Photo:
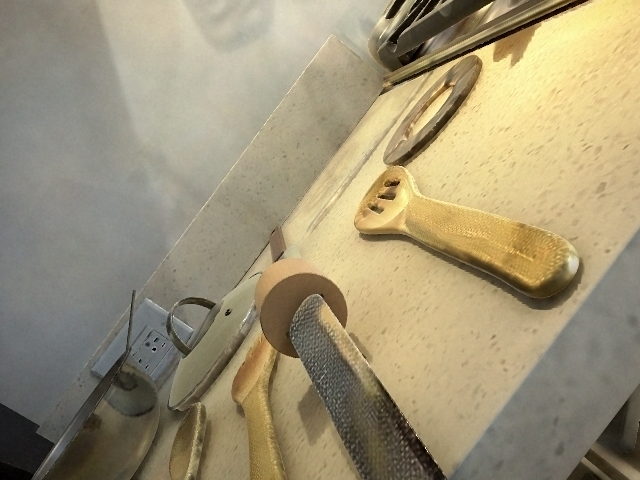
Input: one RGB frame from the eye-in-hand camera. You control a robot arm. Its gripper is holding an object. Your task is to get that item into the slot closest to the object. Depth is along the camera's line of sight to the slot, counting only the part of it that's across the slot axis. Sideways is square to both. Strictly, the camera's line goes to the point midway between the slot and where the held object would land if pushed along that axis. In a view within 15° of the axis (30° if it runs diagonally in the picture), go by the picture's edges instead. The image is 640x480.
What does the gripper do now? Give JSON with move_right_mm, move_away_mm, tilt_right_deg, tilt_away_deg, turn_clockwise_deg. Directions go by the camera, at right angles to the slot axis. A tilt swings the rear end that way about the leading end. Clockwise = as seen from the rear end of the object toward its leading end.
{"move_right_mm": 0.4, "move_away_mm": 5.7, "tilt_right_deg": -1, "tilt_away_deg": -20, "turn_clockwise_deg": 13}
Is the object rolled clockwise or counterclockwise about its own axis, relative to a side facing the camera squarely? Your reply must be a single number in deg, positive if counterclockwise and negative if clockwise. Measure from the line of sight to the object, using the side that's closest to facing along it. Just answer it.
+29
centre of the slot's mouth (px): (304, 315)
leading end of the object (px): (299, 308)
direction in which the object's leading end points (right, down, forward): [-0.34, -0.39, 0.85]
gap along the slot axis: 3.5 mm
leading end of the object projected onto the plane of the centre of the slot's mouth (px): (298, 306)
